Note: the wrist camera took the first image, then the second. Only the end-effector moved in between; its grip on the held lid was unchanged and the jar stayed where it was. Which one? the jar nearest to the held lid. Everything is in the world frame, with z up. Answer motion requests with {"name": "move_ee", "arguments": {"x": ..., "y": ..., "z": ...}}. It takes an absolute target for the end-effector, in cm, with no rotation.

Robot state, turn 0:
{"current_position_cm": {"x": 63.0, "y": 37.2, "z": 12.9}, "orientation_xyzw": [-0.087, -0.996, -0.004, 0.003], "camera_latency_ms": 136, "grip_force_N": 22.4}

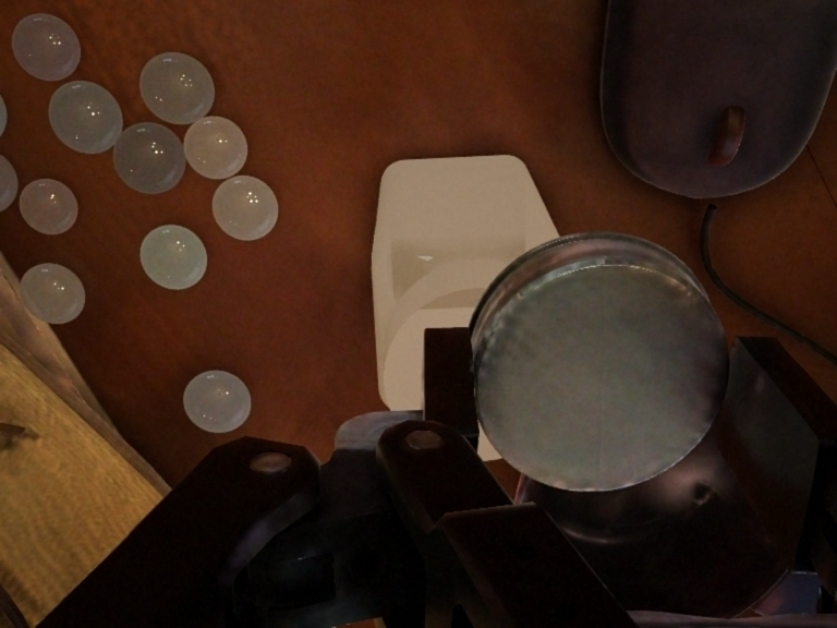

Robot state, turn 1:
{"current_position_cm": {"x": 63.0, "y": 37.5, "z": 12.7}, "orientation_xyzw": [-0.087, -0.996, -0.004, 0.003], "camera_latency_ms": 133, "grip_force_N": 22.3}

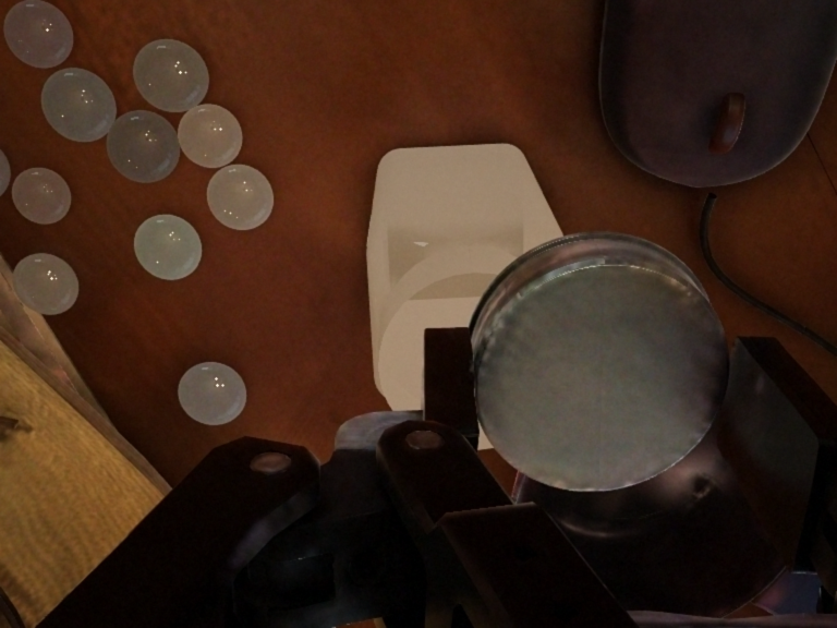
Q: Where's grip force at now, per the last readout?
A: 22.3 N
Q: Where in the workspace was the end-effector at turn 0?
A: {"x": 63.0, "y": 37.2, "z": 12.9}
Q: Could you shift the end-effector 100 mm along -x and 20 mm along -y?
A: {"name": "move_ee", "arguments": {"x": 53.0, "y": 35.5, "z": 12.7}}
